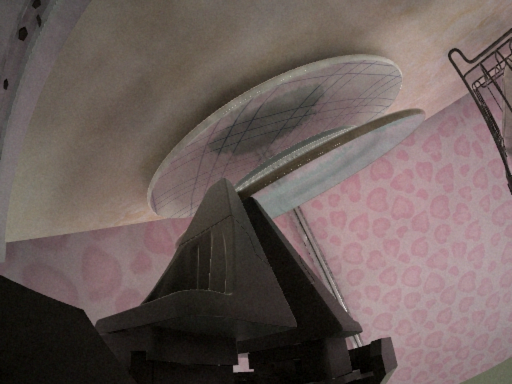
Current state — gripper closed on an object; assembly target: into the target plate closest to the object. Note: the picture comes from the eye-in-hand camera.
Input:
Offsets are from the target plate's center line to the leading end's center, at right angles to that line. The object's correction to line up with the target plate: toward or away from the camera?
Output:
Away
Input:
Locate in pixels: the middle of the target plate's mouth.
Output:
x=285, y=156
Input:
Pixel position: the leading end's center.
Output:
x=293, y=168
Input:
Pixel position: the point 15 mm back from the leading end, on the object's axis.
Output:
x=301, y=184
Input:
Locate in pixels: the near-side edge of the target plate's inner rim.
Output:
x=252, y=99
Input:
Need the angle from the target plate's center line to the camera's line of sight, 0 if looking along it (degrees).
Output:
75
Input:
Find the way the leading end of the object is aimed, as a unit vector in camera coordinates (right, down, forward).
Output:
[-0.45, -0.87, 0.19]
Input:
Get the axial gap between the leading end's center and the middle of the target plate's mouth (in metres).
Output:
0.017
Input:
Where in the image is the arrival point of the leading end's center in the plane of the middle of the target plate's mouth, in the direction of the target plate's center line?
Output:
x=284, y=151
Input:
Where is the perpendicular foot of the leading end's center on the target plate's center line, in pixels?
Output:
x=294, y=172
